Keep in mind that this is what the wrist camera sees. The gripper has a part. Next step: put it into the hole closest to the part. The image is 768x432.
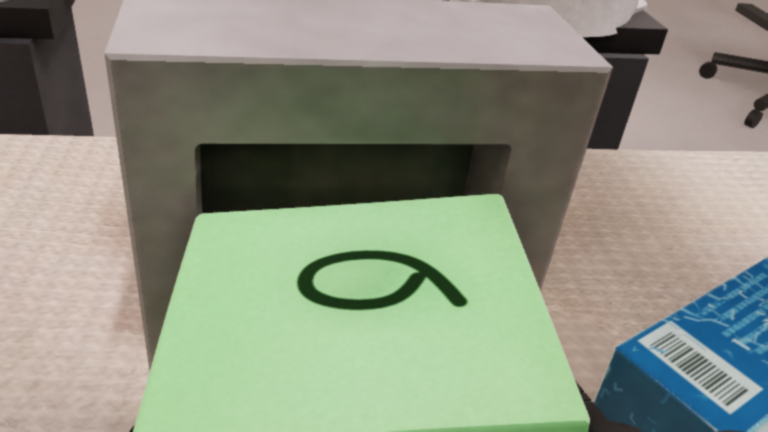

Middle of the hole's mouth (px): [347, 265]
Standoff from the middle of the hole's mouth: 11 mm
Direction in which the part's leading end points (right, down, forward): [-0.06, -0.53, 0.85]
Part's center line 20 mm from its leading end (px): [359, 371]
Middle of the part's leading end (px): [357, 315]
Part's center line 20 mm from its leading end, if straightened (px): [369, 376]
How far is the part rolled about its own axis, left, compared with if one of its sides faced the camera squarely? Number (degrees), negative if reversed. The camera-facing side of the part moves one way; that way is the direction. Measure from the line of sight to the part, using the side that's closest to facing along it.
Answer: +1
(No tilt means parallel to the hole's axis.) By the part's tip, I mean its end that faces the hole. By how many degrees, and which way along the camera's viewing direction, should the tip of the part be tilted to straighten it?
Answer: 6° toward the camera
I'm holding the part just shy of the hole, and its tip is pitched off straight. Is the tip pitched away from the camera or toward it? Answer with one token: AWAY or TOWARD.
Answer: AWAY
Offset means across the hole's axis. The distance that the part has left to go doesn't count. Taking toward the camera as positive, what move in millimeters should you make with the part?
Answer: 8 mm
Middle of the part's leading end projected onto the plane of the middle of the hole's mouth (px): [351, 285]
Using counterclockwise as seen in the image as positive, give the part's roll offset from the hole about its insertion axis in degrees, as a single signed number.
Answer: 7
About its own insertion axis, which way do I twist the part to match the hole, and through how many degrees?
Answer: Clockwise, through 7 degrees.
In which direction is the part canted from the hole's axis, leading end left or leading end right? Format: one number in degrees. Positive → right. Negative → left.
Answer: +6
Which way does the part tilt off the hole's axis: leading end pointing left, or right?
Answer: Right
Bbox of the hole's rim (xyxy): [190, 143, 513, 368]
